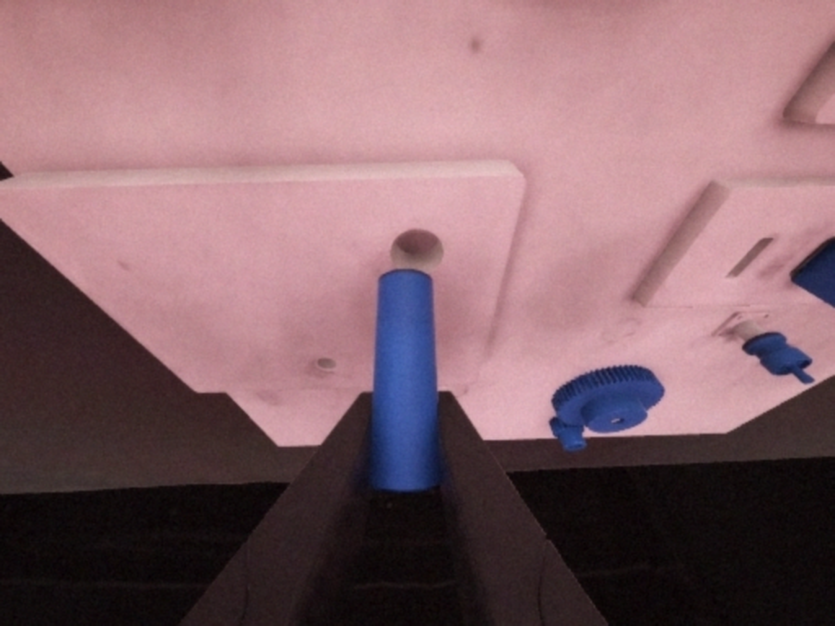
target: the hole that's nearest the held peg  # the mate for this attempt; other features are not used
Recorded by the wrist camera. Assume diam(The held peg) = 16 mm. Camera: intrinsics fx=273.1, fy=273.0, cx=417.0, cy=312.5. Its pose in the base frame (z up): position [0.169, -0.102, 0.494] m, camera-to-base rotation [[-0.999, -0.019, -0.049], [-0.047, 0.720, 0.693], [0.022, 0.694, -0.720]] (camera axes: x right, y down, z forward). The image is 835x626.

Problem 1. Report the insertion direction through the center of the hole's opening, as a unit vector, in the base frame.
[0.00, 0.00, -1.00]

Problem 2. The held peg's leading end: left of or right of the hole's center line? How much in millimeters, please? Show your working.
Leading end at [405, 281], hole at [417, 254]
Gap along the axis ≈ 15.1 mm
Pushed straight in, it lands at [405, 253]
Its miss has a component of 11.1 px left
Scale that way ≈ 3.05 px/mm
Offset = 11.1 / 3.05 = 3.6 mm
Final answer: 3.6 mm left

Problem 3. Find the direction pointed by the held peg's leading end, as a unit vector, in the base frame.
[0.02, -0.42, -0.91]

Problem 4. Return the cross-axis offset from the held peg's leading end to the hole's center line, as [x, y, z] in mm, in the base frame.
[-3.6, 0.0, 0.0]

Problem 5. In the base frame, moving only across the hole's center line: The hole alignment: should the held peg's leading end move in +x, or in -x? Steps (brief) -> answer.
Move right ≈ 3.6 mm, along [-1.00, -0.04, 0.00]
Move away from the camera ≈ 0.2 mm, along [-0.04, 1.00, 0.00]
x: 3.6 × -1.0 + 0.2 × -0.04 = -3.6 mm
Final answer: -x

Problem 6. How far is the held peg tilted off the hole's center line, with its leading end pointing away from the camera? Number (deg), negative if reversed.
-25

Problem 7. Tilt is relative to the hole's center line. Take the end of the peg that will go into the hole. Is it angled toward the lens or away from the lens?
Toward the lens
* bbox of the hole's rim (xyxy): [390, 229, 443, 275]
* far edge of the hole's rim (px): [416, 275]
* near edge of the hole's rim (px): [417, 229]
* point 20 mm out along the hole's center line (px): [418, 293]
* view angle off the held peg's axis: 62 degrees
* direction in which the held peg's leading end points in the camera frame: [-0.02, -0.93, 0.36]
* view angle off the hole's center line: 32 degrees
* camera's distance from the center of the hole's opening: 9.2 cm
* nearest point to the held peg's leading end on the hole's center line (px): [418, 282]
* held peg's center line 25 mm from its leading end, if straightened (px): [404, 350]
